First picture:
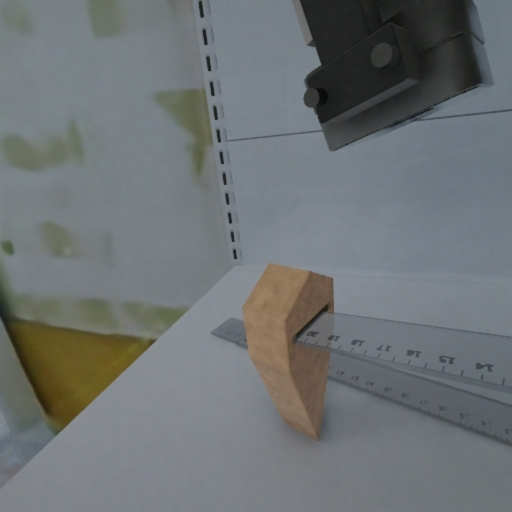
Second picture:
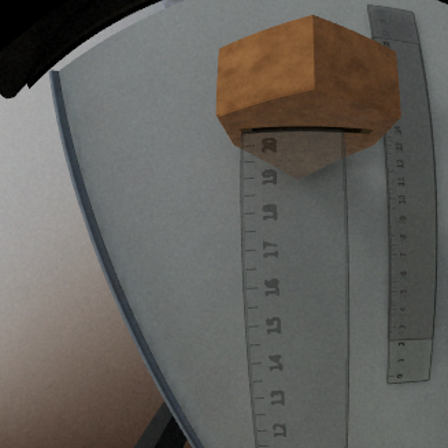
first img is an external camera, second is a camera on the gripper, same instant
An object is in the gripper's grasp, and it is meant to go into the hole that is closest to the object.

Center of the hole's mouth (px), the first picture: (313, 321)
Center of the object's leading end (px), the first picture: (309, 326)
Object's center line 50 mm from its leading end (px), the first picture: (433, 348)
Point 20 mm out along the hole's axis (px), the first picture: (355, 333)
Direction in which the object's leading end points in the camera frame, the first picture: [-0.76, -0.01, 0.65]
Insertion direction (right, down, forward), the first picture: [-0.78, -0.14, 0.61]
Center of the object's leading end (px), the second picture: (292, 130)
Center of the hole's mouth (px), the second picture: (307, 128)
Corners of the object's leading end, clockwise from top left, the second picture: (240, 131), (343, 129), (342, 132), (241, 134)
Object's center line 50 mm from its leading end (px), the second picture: (296, 305)
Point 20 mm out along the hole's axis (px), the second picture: (308, 195)
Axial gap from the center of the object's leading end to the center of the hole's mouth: 0.3 mm
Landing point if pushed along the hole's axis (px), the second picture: (292, 129)
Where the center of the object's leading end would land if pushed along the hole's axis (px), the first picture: (308, 326)
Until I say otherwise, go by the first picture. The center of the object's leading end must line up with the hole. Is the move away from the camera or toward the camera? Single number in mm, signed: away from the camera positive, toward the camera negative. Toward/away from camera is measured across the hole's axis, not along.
+2.8
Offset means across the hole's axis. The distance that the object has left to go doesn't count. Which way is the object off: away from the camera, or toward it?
toward
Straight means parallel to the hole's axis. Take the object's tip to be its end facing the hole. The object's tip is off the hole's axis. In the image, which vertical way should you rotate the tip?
Up
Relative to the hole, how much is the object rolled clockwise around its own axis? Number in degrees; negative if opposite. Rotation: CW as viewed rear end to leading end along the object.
0
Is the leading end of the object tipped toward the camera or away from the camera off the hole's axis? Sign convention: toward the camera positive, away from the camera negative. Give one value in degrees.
-5
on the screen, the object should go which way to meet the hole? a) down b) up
b
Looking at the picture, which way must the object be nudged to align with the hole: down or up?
Up
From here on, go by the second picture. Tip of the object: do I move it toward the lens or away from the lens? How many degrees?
Toward the lens, 8°
